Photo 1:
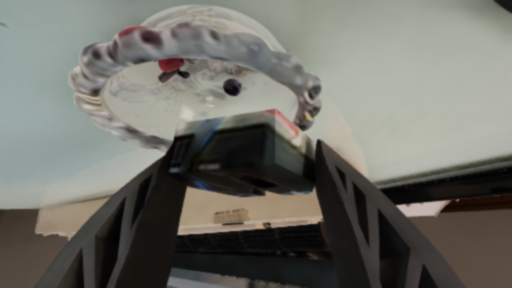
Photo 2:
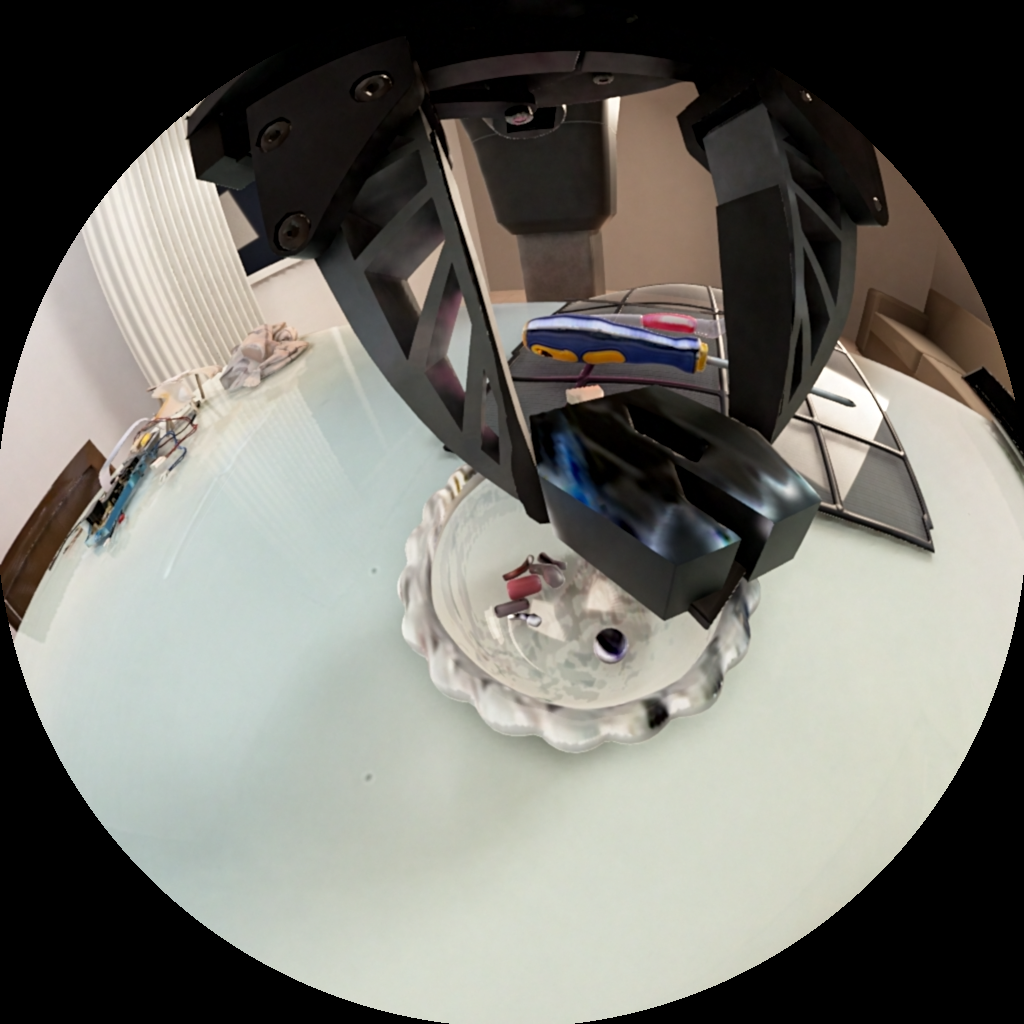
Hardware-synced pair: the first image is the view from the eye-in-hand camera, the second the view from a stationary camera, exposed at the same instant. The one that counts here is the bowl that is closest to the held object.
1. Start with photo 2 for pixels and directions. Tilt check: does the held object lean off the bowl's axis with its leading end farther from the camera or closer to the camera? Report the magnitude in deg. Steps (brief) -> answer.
If it were straight, the held object would be seen about 42° from end-on
It's seen about 44° from end-on
Its back end leans 44 - 42 = 2° farther from the camera, so its leading end points closer to the camera
Final answer: 2° closer
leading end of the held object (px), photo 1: (253, 144)
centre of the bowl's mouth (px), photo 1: (210, 125)
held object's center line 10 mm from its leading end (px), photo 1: (253, 168)
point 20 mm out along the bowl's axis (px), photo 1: (208, 174)
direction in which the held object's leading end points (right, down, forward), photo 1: [0.00, -0.92, 0.39]
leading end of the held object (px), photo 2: (659, 512)
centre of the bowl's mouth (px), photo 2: (580, 540)
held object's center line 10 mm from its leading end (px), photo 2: (664, 477)
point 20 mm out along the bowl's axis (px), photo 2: (579, 477)
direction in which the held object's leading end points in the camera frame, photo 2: [0.18, 0.69, 0.70]
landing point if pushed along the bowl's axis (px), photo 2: (653, 536)
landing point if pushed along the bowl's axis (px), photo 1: (252, 125)
